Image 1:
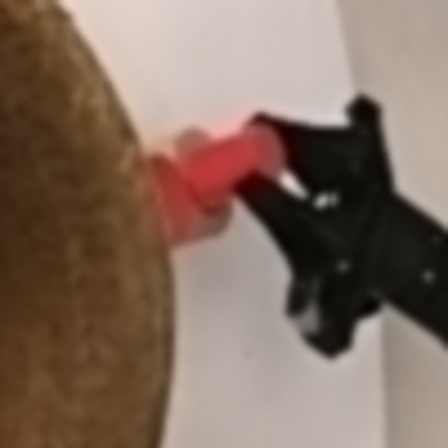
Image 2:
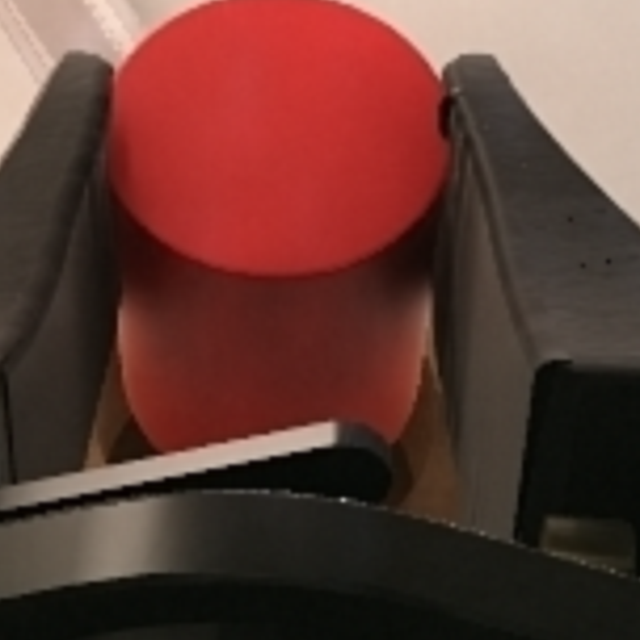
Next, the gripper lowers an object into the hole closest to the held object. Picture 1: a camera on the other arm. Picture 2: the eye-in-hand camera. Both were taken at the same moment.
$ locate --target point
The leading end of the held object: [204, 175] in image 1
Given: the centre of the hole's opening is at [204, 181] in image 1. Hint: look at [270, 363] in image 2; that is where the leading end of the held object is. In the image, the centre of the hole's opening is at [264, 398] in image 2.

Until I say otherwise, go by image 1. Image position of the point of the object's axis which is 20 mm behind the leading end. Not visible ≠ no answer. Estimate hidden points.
[230, 167]
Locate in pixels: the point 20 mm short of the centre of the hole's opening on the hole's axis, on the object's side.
[231, 172]
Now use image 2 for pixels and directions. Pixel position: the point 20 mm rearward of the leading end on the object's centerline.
[272, 276]
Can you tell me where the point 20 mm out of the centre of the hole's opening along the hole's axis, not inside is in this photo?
[268, 314]
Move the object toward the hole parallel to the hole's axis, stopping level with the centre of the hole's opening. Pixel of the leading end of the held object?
[270, 371]
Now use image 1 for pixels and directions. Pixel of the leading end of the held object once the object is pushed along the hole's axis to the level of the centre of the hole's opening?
[201, 176]
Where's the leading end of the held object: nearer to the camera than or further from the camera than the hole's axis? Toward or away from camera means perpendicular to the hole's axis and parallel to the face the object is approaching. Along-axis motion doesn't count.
Nearer
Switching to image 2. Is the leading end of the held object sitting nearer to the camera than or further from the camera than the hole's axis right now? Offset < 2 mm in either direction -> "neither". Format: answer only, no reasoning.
Further
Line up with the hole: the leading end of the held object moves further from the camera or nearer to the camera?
Nearer
